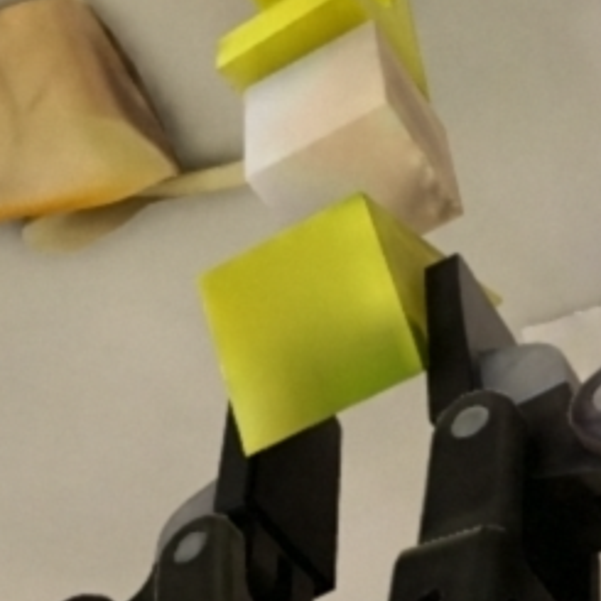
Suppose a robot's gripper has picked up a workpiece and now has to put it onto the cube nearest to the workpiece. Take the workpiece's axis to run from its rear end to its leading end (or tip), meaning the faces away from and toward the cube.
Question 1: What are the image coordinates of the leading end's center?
[366, 289]

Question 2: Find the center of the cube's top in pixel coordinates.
[357, 198]

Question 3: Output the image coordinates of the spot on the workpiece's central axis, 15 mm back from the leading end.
[393, 368]

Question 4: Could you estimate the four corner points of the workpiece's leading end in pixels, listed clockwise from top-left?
[195, 277], [362, 190], [502, 298], [369, 362]

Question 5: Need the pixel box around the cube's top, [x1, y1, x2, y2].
[240, 99, 468, 285]

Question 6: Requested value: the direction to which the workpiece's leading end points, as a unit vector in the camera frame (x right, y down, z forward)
[-0.32, -0.88, 0.35]

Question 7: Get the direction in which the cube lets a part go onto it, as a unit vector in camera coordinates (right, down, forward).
[-0.13, -0.68, 0.72]

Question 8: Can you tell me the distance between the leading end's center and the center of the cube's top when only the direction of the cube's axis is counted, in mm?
16.6 mm

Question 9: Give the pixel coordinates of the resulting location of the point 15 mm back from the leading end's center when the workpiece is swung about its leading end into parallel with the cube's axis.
[373, 350]

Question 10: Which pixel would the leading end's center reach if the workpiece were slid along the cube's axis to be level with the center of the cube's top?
[359, 228]

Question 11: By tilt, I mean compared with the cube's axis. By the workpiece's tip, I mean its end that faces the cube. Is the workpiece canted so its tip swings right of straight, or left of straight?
Left

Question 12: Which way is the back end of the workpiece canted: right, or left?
It's canted right.

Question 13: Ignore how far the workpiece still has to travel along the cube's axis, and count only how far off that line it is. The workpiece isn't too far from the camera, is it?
Yes, it is.

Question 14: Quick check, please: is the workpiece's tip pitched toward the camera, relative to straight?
Yes

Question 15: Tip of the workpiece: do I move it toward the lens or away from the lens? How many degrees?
Away from the lens, 24°

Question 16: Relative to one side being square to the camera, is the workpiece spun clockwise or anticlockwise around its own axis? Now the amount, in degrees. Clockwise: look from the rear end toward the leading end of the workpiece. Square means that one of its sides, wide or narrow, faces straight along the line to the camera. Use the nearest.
anticlockwise, 19 degrees
